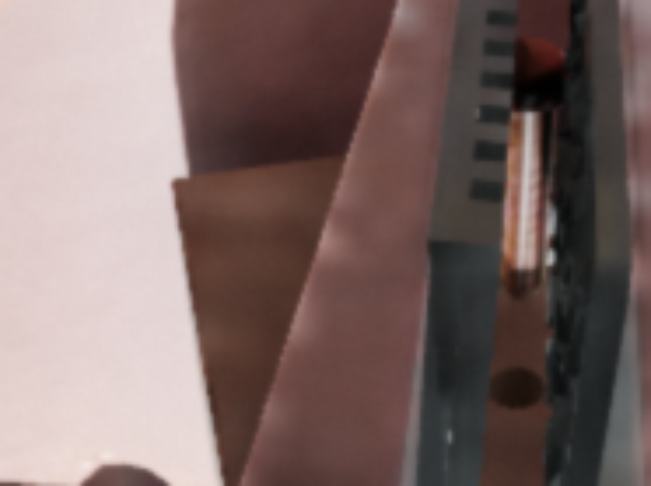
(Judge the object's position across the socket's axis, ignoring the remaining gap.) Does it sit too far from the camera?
No.
